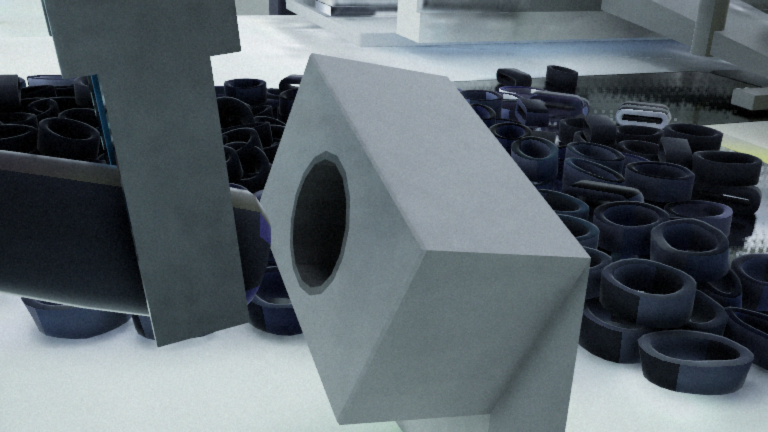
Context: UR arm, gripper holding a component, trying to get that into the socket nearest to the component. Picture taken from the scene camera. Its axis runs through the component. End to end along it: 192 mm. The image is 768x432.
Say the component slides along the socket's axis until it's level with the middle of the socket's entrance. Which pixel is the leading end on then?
[345, 262]

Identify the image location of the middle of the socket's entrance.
[317, 223]

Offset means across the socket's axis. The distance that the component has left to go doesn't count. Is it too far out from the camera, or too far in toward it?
Too far in toward the camera, 15.6 mm.

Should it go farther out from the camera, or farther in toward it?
Farther out from the camera, 15.6 mm.

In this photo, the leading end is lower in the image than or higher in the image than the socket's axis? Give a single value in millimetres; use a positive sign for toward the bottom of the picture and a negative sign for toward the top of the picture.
8.5

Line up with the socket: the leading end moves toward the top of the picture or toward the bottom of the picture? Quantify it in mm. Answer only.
Up, 8.5 mm

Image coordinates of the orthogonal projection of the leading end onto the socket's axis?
[228, 218]

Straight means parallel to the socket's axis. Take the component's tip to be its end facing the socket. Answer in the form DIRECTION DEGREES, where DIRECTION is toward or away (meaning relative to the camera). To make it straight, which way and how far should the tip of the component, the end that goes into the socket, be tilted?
toward 2

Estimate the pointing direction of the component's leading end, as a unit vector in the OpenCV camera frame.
[0.84, 0.18, 0.52]

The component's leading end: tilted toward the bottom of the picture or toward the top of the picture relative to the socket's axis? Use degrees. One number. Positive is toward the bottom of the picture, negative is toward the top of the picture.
7

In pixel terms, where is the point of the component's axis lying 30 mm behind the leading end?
[102, 234]

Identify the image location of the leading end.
[250, 259]

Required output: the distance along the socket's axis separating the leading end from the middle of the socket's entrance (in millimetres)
21.8 mm
